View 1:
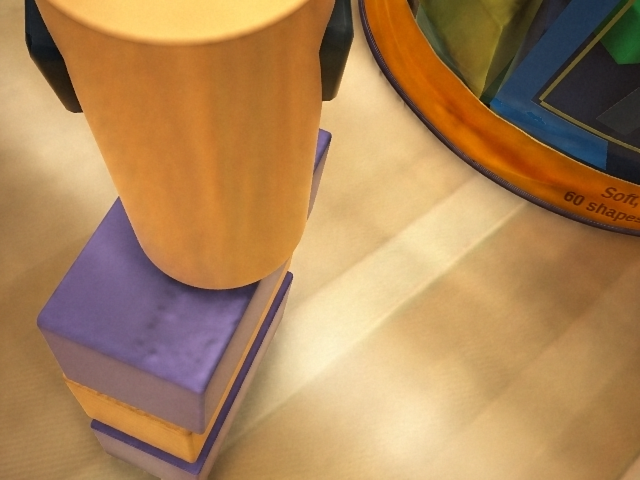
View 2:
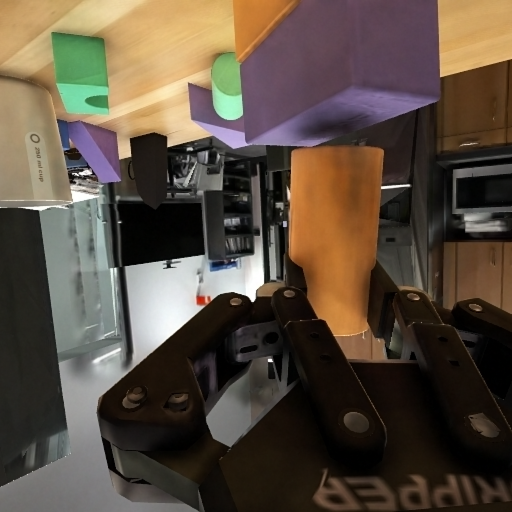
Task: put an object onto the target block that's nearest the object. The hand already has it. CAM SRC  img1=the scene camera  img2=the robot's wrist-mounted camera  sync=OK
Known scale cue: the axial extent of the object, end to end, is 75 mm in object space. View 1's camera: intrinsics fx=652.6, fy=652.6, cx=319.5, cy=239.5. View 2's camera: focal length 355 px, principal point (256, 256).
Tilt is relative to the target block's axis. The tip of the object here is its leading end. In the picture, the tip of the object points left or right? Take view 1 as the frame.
right

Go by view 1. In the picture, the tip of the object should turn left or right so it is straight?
left

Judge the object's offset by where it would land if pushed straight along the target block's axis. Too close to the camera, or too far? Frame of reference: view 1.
Too close.

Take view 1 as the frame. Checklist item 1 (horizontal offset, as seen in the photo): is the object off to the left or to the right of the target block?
Right

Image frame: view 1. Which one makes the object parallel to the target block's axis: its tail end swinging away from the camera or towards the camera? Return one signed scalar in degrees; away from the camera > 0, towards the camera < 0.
+5

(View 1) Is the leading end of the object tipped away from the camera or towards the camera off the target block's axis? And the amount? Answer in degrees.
5 degrees away
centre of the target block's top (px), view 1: (200, 214)
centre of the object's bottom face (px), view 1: (221, 208)
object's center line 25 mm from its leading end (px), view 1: (213, 146)
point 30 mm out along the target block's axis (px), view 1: (198, 133)
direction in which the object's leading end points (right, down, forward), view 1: [-0.08, 0.41, 0.91]
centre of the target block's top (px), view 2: (326, 126)
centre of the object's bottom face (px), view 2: (336, 150)
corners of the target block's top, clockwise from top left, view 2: (244, 144), (353, 88), (442, 100), (311, 147)
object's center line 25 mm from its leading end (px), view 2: (333, 209)
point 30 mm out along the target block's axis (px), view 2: (329, 200)
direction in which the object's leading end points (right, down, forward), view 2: [0.01, -0.98, -0.18]
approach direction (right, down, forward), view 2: [-0.06, -0.99, -0.10]
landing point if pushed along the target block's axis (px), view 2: (335, 128)
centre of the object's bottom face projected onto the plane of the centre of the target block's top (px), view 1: (221, 228)

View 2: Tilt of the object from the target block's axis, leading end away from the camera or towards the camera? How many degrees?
4 degrees towards
